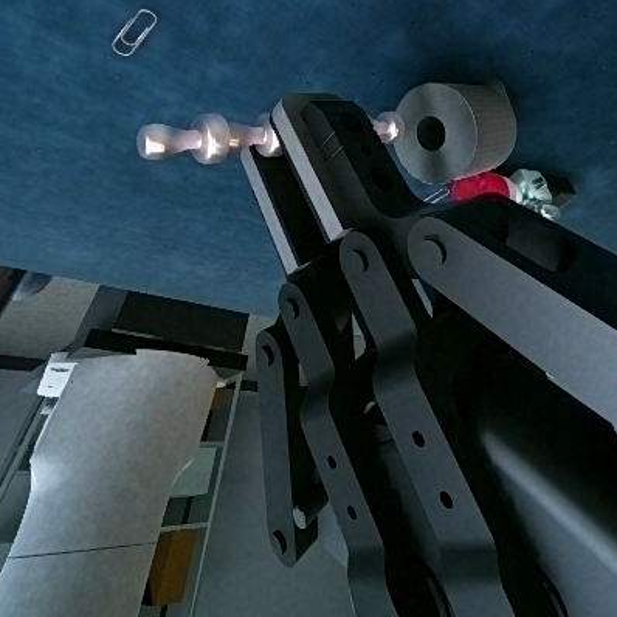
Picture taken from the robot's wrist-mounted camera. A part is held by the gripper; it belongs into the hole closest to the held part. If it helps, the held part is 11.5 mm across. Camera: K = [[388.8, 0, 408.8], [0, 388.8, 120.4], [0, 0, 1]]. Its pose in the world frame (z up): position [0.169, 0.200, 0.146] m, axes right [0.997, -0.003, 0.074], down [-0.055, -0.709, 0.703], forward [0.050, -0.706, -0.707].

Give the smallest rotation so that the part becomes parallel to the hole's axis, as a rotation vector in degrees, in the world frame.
[0, 0, 1]

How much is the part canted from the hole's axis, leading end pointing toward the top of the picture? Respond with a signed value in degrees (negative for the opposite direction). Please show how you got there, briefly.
Leading end at (392, 127)
50 mm back along its center line: (269, 134)
If it were straight, that would be at (269, 136)
The difference has a component of 2.1 px toward the top of the picture
At about 3.84 px/mm, that's 2.1 / 3.84 = 0.5 mm
Its tail end leans asin(0.5 / 50) = 1° that way, so its leading end points toward the bottom of the picture
Answer: -1

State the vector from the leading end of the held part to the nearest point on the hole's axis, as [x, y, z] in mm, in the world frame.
[-0.2, -2.9, 2.6]

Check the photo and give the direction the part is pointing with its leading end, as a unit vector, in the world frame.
[0.65, -0.54, -0.54]

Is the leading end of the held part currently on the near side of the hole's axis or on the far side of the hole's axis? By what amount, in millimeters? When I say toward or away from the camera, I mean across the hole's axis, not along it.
near side, 0.5 mm
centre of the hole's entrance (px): (430, 133)
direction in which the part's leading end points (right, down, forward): [0.61, -0.03, 0.79]
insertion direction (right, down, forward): [0.61, -0.04, 0.79]
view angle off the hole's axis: 35°
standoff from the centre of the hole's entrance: 24.2 mm
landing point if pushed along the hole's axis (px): (430, 124)
